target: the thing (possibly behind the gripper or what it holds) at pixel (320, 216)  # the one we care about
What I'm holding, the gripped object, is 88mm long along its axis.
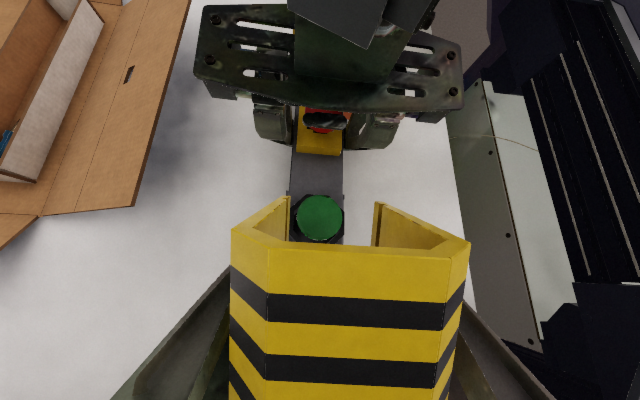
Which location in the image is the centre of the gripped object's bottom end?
[329, 240]

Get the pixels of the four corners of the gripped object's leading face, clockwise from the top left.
[282, 195], [383, 201], [375, 282], [278, 277]

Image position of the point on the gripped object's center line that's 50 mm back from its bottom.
[336, 280]

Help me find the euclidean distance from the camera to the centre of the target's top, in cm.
15.5 cm

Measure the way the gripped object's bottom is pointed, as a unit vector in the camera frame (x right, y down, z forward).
[0.00, -0.13, 0.99]

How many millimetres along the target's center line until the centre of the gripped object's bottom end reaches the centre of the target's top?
Can't tell exactly from nearly end-on: roughly 11 to 27 mm. A side view would settle it.

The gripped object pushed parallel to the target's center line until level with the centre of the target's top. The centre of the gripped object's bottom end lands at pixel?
[325, 242]

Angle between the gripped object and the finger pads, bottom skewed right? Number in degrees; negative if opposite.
-1

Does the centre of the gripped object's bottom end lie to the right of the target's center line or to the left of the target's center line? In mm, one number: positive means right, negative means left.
3

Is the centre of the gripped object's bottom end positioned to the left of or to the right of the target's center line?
Right

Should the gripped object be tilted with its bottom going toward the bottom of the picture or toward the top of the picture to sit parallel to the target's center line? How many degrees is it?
Down, 23°

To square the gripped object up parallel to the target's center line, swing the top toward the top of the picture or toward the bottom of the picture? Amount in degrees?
Up, 23°

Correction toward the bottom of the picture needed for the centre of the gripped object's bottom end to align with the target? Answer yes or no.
No
